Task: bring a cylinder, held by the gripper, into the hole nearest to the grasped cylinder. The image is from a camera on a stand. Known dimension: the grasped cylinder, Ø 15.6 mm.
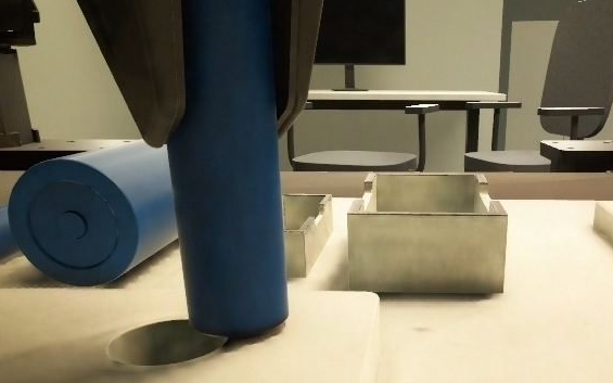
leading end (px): (240, 319)
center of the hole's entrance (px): (169, 339)
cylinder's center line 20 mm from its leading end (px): (228, 196)
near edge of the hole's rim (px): (169, 363)
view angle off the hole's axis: 68°
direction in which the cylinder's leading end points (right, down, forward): [-0.01, 0.93, 0.36]
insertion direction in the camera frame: [-0.01, 0.94, 0.34]
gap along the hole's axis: 1 mm
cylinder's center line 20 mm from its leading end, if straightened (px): (228, 196)
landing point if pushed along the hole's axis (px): (240, 324)
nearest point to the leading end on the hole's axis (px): (168, 333)
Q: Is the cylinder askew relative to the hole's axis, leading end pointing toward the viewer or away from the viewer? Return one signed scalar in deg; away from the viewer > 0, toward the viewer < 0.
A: 1
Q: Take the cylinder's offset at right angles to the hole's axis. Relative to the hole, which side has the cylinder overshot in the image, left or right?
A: Right
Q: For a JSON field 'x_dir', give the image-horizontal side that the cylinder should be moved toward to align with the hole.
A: left
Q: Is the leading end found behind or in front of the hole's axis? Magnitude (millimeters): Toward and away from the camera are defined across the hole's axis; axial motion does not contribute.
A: 3 mm behind
